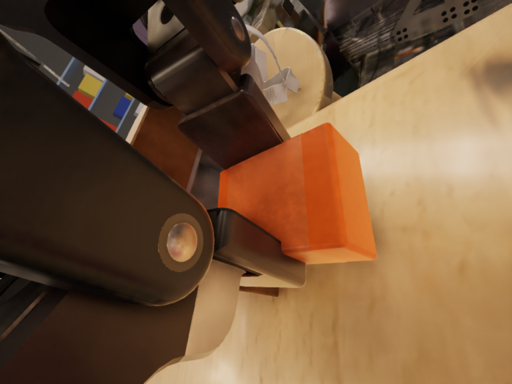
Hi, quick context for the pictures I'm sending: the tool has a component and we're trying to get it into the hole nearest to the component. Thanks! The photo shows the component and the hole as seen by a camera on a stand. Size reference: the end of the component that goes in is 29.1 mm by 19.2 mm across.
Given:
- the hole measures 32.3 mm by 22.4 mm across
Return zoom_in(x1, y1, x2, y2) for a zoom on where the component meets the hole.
zoom_in(110, 70, 360, 320)
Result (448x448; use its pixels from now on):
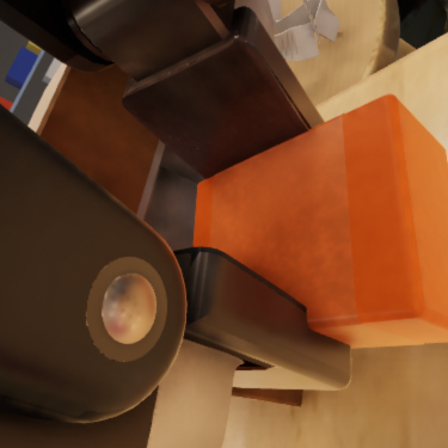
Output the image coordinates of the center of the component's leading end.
[230, 266]
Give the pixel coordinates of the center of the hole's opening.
[199, 222]
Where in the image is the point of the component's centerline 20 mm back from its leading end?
[321, 245]
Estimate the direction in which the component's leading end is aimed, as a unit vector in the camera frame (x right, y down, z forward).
[-0.74, 0.24, 0.63]
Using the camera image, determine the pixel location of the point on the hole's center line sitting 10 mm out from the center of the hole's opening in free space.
[230, 210]
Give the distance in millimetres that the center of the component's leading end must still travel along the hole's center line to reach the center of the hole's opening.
7.1 mm
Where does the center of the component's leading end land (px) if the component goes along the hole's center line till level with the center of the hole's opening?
[207, 272]
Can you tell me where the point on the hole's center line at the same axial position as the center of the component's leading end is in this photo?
[220, 214]
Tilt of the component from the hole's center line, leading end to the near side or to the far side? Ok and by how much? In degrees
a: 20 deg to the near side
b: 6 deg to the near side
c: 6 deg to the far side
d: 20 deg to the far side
b
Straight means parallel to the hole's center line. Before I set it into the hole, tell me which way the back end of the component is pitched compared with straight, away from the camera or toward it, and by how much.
Away from the camera by 6°
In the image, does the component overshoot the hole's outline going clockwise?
No.
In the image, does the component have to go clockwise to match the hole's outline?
Yes.
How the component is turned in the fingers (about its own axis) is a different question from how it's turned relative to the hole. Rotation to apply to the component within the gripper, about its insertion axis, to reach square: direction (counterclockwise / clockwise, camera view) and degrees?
clockwise, 8°
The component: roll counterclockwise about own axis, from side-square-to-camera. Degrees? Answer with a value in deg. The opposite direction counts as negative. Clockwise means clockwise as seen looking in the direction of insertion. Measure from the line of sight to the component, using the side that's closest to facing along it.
-21
